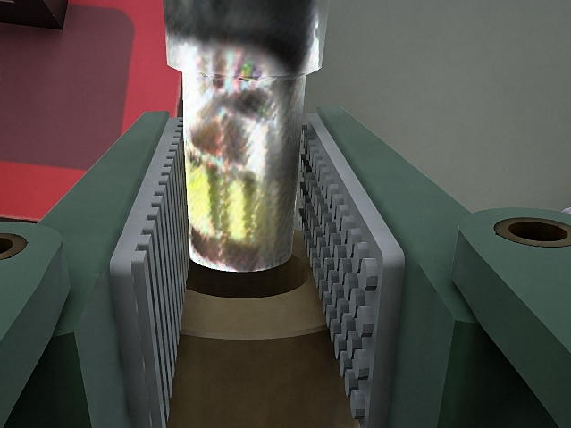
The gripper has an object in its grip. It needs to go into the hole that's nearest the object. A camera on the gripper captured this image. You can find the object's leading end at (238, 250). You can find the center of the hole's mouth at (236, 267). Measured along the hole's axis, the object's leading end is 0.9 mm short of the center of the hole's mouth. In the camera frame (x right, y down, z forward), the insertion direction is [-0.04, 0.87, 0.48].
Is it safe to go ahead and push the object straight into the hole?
Not yet. Move the object 6.3 mm closer to the camera. Then guide it straight in.
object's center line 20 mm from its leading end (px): (241, 143)
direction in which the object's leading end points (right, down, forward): [-0.03, 0.87, 0.50]
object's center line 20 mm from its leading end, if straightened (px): (242, 142)
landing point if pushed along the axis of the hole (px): (238, 255)
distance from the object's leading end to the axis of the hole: 6.3 mm
